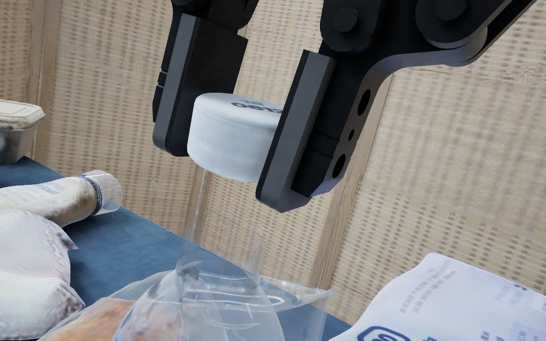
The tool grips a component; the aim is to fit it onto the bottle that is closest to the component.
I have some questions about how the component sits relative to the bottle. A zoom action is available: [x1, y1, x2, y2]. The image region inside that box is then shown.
[120, 70, 340, 290]
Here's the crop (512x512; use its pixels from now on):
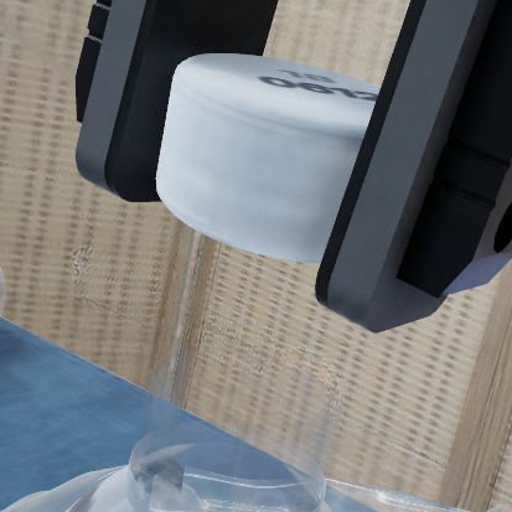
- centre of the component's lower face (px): (279, 213)
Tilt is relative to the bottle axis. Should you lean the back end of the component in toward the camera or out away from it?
away
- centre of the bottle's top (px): (247, 383)
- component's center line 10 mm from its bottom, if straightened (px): (295, 133)
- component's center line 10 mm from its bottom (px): (297, 136)
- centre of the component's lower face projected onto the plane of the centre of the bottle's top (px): (245, 384)
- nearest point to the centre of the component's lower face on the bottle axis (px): (281, 213)
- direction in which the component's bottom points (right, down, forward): [-0.24, 0.91, 0.35]
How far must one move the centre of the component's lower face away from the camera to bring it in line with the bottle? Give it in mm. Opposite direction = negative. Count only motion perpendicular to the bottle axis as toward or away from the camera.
0.2
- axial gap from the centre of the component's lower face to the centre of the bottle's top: 23.1 mm
